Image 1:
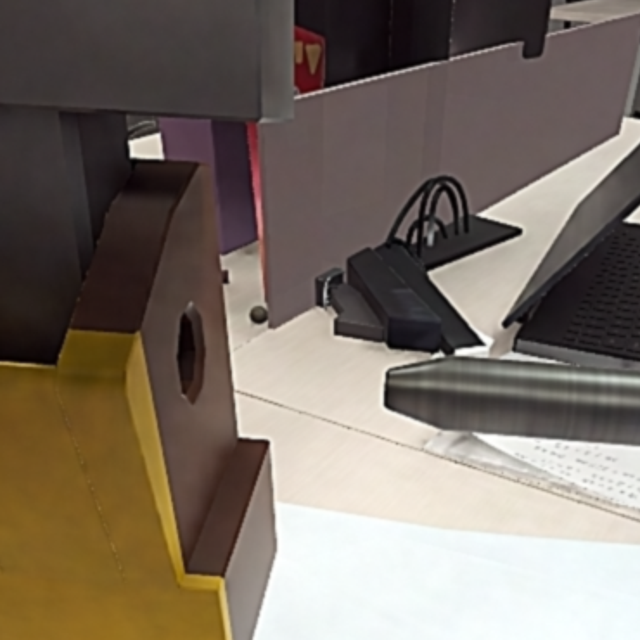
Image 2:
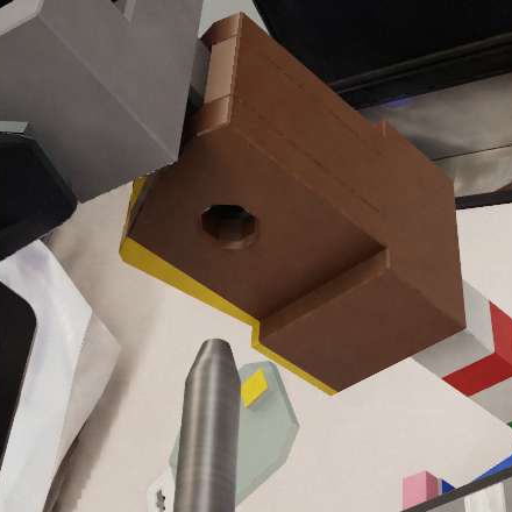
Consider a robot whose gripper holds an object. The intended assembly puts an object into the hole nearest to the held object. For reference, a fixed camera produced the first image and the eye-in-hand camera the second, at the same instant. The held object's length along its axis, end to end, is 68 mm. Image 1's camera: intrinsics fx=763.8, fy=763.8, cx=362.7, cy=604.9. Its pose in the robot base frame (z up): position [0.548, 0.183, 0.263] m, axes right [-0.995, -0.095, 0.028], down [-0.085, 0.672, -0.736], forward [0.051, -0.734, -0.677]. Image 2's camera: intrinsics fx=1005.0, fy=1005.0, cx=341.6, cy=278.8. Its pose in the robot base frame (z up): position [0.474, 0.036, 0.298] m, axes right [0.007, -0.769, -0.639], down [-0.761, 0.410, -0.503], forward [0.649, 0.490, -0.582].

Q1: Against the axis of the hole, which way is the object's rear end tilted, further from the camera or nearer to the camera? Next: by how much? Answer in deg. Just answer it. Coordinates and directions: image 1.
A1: further, 1.5 degrees
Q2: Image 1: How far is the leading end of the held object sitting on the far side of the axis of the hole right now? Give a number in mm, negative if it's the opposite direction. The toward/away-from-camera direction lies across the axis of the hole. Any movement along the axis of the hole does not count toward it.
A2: -1
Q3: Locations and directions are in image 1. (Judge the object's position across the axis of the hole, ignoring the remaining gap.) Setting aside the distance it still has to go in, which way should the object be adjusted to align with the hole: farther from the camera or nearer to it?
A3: Farther
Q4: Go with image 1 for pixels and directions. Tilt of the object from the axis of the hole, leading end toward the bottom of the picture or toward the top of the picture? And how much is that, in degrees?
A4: up, 0.3 degrees
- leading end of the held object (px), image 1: (384, 388)
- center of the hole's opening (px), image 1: (191, 354)
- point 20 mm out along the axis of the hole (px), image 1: (395, 369)
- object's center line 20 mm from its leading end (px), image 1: (593, 405)
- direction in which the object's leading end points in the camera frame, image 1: [-1.00, -0.09, 0.02]
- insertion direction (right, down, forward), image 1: [-0.99, -0.09, 0.05]
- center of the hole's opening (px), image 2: (227, 226)
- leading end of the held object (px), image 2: (216, 345)
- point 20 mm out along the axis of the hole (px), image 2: (215, 342)
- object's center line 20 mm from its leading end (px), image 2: (205, 484)
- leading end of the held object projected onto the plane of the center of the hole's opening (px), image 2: (227, 236)
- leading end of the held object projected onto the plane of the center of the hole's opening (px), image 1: (189, 373)
